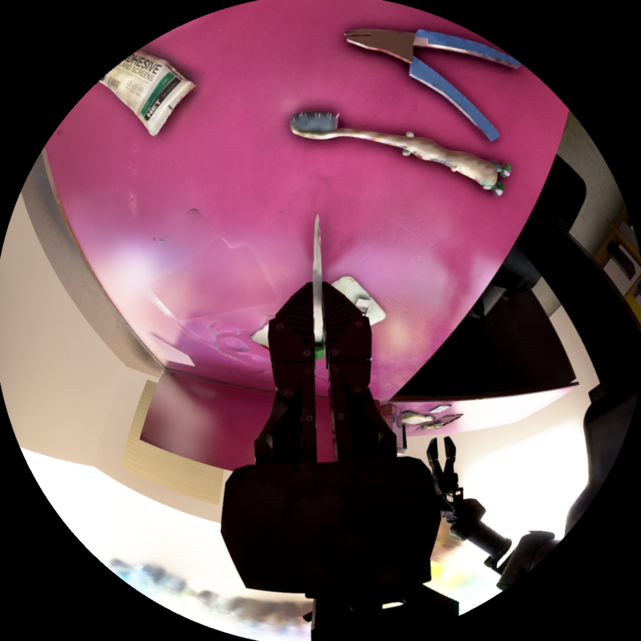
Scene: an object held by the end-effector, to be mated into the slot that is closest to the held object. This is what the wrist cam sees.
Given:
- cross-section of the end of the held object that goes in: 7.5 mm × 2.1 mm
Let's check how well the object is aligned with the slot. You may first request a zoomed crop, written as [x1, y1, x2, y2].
[280, 290, 380, 390]
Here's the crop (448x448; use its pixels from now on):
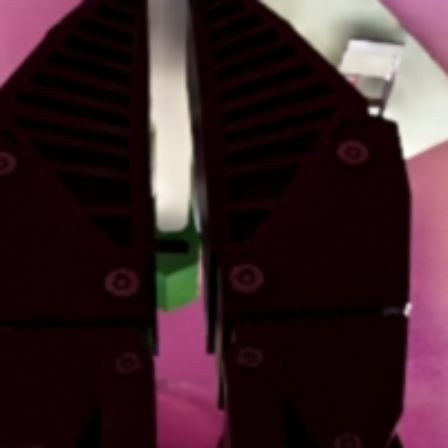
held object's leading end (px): (171, 227)
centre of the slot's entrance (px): (168, 245)
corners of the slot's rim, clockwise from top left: (150, 238), (188, 240), (187, 253), (149, 251)
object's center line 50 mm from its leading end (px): (170, 82)
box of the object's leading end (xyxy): [158, 223, 184, 232]
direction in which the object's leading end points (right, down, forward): [-0.01, 0.64, 0.77]
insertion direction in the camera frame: [-0.01, 0.64, 0.77]
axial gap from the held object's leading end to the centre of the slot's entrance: 1 mm
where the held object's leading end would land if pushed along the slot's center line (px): (171, 231)
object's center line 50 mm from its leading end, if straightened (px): (170, 83)
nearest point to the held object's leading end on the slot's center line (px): (168, 242)
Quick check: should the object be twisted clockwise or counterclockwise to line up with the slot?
clockwise
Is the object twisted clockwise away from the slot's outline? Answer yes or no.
No
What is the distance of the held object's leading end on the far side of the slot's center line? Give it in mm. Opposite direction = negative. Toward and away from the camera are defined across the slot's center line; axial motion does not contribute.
4
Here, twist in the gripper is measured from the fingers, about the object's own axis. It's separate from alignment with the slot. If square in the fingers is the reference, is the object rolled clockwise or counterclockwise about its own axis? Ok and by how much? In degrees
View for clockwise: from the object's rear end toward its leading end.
counterclockwise, 2°
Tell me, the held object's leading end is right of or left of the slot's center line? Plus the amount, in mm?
right, 1 mm
